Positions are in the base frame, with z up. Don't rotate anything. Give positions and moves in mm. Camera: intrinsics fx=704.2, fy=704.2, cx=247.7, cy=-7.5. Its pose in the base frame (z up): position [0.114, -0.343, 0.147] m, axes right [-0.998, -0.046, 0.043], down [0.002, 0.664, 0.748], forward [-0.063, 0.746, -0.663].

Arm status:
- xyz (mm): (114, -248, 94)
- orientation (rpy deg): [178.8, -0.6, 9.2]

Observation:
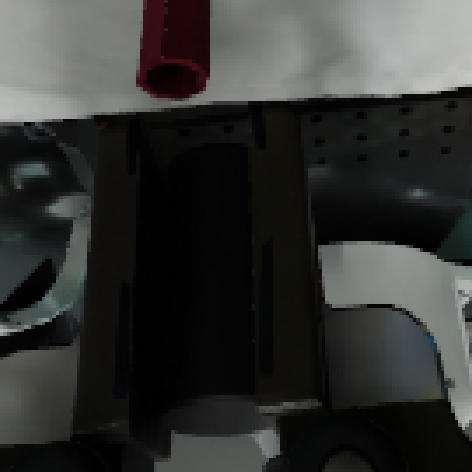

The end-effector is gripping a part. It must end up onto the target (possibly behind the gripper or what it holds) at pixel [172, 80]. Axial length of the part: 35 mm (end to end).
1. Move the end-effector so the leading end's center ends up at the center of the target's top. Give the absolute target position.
(122, -251, 79)
